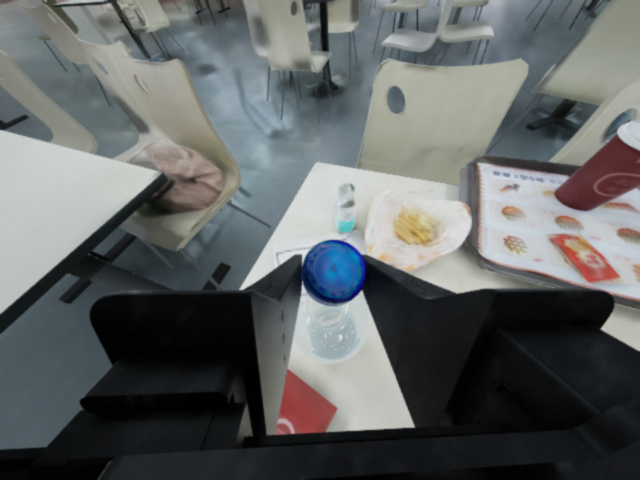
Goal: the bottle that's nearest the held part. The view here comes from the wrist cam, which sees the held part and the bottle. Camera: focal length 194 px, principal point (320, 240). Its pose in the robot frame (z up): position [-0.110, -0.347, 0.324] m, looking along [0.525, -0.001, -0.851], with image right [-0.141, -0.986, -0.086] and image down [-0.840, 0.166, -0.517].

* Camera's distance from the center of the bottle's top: 13.1 cm
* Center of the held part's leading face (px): (331, 275)
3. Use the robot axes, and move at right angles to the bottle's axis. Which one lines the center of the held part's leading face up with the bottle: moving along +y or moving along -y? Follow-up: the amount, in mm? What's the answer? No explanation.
+y, 6 mm
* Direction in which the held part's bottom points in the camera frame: [-0.07, 0.38, 0.92]
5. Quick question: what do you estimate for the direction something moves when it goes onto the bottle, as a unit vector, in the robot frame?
[0.00, 0.00, -1.00]
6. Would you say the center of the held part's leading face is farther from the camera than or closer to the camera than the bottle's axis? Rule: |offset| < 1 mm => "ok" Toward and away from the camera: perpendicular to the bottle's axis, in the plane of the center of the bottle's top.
Farther
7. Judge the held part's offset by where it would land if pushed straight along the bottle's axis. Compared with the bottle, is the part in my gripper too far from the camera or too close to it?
It's too far from the camera.
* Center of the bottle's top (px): (325, 301)
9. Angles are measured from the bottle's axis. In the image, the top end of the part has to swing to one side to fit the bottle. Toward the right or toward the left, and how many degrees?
Toward the left, 8°
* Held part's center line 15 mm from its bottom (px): (335, 268)
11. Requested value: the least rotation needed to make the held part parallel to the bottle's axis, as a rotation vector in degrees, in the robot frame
[-8, 10, 0]
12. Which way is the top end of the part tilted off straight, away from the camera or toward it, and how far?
Toward the camera, 10 degrees
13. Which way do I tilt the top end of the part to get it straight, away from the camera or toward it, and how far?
Away from the camera, 10 degrees
